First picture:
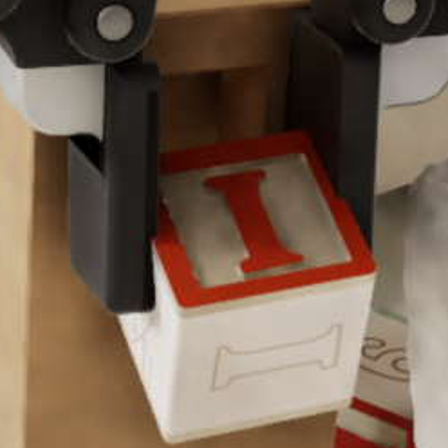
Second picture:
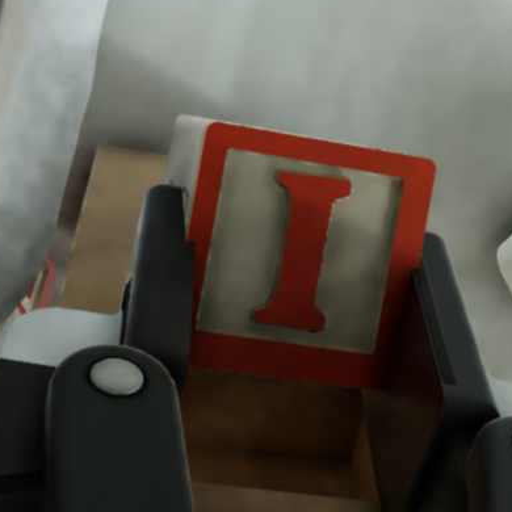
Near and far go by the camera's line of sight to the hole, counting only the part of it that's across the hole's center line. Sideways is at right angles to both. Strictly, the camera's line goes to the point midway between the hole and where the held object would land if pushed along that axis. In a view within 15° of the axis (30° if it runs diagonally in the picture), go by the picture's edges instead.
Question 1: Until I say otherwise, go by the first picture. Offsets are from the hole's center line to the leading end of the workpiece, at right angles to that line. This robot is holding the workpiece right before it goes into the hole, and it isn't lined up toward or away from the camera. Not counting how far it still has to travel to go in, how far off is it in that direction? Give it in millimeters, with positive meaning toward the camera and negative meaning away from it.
-6.8 mm

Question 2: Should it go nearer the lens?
Yes

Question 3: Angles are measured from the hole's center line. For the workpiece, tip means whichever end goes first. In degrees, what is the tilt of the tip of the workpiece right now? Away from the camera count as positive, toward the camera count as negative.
-13.9°

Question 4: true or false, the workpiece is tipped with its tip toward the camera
true

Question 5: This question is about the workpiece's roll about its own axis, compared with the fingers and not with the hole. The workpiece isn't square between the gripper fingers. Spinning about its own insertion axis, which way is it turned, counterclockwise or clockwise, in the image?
counterclockwise

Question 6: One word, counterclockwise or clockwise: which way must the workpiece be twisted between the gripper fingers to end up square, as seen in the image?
clockwise

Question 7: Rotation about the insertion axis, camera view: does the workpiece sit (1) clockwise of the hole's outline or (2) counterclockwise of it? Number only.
2

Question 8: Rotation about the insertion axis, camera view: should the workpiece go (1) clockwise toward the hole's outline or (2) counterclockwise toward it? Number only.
1

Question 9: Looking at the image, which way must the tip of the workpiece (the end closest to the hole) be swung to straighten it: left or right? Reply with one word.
left
